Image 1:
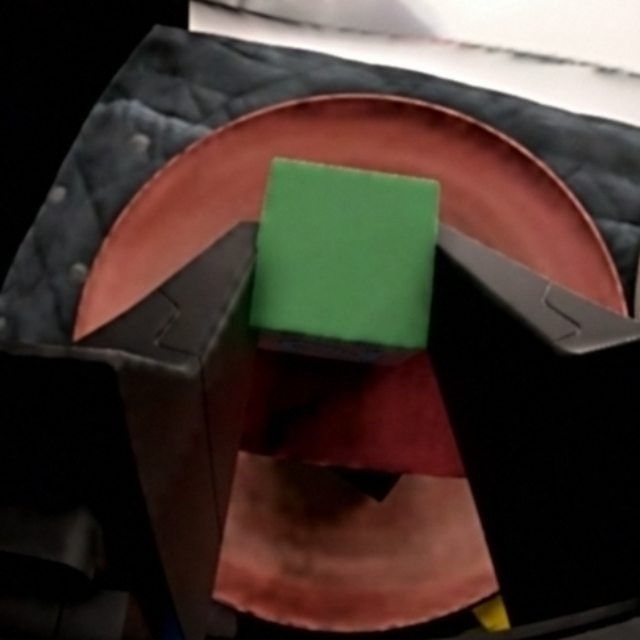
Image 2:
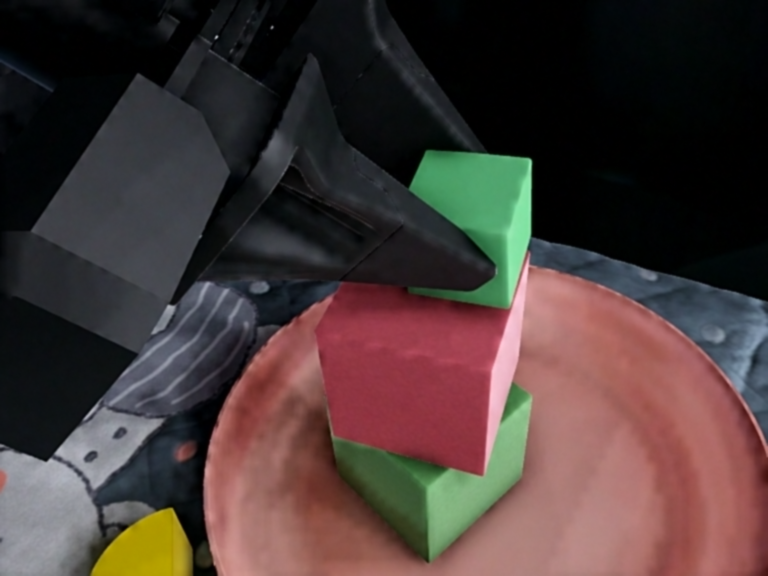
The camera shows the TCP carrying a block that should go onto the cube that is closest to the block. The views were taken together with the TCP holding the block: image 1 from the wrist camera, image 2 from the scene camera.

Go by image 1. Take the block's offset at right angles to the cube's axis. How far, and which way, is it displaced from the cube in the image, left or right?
6 mm left
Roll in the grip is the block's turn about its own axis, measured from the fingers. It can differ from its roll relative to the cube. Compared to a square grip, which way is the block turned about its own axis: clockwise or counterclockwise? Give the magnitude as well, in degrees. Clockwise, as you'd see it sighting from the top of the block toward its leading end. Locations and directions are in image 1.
Clockwise, 9°
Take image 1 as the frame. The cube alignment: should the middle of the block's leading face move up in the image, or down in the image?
Down
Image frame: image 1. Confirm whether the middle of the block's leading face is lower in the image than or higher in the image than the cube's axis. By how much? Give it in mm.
Higher, 12 mm
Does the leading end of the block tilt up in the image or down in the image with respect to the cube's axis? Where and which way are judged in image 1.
Up
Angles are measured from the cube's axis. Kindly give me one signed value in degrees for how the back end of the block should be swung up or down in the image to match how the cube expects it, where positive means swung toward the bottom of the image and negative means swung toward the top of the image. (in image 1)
-4°
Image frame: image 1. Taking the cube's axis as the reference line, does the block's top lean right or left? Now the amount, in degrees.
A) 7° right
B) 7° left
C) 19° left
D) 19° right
A
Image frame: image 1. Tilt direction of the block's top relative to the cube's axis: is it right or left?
Right
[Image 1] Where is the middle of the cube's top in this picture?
(364,349)
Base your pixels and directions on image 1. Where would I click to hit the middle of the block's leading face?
(332,289)
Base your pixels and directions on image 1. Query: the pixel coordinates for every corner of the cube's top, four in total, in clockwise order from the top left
(265,225), (489,247), (473,479), (222,449)
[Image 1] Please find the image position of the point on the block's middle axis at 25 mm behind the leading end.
(344,256)
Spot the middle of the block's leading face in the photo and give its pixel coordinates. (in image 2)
(470,264)
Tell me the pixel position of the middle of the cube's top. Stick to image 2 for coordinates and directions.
(426,287)
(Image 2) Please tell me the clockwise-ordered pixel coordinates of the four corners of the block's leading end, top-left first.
(436,223), (531,235), (509,310), (407,293)
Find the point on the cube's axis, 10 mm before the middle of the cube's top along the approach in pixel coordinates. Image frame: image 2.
(426,261)
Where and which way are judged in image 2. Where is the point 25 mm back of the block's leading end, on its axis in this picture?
(465,198)
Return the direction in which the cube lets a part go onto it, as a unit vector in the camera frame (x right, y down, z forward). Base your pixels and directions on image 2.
[0.06, 0.73, 0.68]
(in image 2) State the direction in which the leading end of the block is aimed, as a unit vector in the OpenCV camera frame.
[0.15, 0.65, 0.74]
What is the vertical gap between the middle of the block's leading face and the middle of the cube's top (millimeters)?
5 mm
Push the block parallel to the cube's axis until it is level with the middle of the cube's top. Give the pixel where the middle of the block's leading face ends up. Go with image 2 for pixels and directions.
(470,277)
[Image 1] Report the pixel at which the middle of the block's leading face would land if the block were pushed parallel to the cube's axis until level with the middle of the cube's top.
(333,296)
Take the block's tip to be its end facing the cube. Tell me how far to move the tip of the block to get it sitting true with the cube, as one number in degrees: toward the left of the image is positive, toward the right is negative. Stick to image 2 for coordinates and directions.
5°
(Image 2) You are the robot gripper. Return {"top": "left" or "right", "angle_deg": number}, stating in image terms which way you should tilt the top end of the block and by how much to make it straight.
{"top": "right", "angle_deg": 5}
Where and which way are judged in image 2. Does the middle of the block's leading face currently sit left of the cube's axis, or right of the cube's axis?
Right
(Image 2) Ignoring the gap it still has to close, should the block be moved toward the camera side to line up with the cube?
Yes
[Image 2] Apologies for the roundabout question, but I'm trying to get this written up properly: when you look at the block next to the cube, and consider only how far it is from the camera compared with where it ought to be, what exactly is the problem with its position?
It's too far from the camera
